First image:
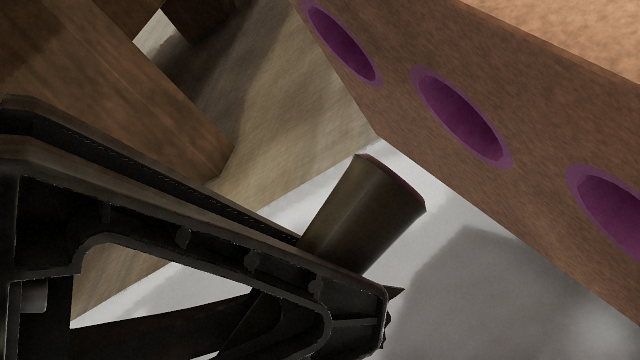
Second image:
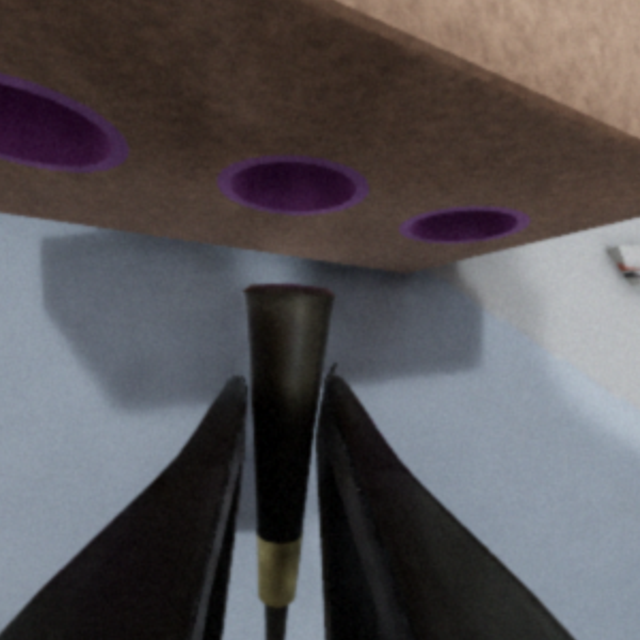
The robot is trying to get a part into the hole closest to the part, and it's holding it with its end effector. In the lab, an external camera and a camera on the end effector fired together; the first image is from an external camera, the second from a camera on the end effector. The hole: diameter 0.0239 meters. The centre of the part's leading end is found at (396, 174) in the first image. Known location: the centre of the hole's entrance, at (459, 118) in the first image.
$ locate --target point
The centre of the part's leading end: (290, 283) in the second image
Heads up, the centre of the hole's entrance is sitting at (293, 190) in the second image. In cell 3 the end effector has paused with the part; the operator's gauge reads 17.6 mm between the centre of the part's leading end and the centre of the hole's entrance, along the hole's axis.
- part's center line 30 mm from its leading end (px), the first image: (303, 290)
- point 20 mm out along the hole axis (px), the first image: (390, 184)
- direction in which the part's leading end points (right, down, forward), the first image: [0.63, -0.77, 0.04]
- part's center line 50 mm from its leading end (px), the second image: (280, 513)
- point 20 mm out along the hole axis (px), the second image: (289, 296)
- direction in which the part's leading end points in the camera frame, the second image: [0.05, -0.97, -0.25]
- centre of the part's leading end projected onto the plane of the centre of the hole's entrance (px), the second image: (293, 188)
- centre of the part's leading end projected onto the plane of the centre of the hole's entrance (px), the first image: (458, 116)
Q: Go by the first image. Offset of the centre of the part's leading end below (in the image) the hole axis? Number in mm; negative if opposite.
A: -0.5
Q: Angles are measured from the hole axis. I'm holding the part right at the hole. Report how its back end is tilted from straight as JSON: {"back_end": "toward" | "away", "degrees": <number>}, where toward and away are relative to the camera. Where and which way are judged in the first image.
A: {"back_end": "away", "degrees": 4}
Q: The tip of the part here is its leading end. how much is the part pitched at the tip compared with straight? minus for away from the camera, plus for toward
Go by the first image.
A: +4°
